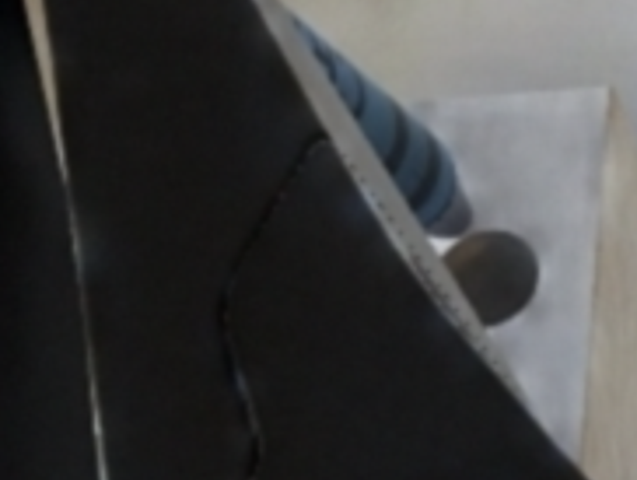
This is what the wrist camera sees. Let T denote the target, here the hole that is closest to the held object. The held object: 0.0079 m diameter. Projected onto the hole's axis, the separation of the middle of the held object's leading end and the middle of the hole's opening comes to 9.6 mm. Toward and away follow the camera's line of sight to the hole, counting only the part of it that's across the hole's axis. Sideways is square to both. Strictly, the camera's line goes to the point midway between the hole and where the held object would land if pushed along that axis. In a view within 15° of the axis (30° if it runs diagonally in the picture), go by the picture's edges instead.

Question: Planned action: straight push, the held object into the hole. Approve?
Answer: Not yet. Swing the held object's back end 8 degrees right and 16 degrees to the far side, pivoting on its leading end. Then slide it straight in.
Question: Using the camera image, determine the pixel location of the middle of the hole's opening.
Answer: (484, 278)
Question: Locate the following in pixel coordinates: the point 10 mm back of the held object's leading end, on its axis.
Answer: (411, 186)
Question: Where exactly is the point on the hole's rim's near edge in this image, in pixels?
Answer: (508, 320)
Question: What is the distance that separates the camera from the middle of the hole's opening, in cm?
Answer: 20.2 cm
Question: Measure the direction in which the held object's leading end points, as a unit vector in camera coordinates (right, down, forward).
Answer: [0.36, 0.32, 0.88]
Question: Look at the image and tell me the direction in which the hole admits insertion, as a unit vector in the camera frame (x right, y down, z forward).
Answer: [0.35, 0.59, 0.73]
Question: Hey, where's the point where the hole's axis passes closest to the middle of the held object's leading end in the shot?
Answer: (447, 216)
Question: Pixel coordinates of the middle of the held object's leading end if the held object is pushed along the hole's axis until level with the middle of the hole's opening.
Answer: (488, 280)
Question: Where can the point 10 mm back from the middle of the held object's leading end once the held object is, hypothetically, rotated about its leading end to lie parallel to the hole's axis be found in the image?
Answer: (410, 147)
